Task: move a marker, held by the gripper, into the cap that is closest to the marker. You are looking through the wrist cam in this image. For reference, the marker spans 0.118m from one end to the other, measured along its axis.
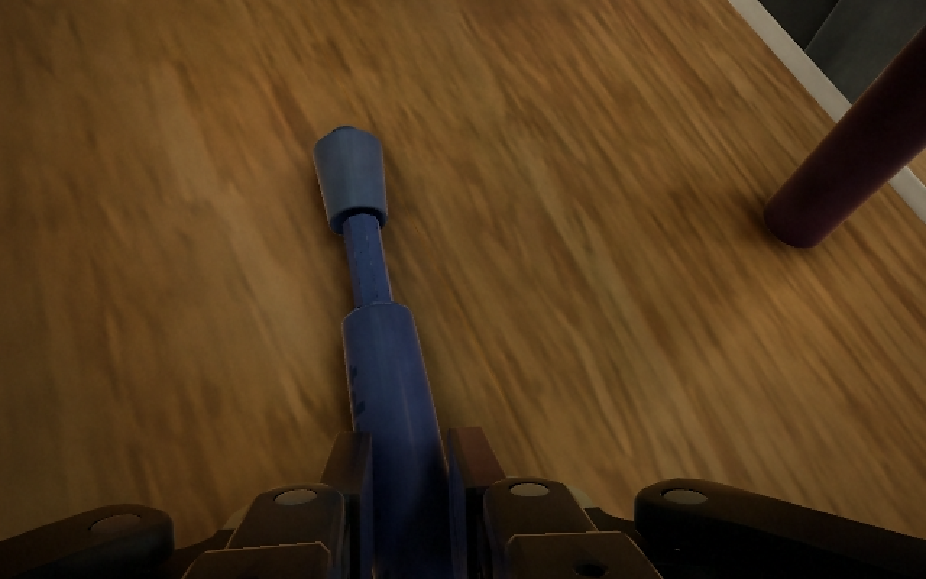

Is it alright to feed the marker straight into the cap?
Yes. It's lined up and straight, so guide it straight in.

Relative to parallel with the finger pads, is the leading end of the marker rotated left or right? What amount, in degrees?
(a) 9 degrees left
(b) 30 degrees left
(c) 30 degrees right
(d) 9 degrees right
a
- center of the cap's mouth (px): (358,222)
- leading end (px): (360,223)
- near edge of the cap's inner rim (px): (356,207)
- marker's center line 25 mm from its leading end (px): (376,313)
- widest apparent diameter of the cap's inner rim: 53 px
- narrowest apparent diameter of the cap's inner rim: 29 px
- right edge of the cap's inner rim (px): (385,218)
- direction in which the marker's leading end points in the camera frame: [-0.21, -0.87, 0.44]
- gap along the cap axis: 1 mm
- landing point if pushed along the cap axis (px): (360,219)
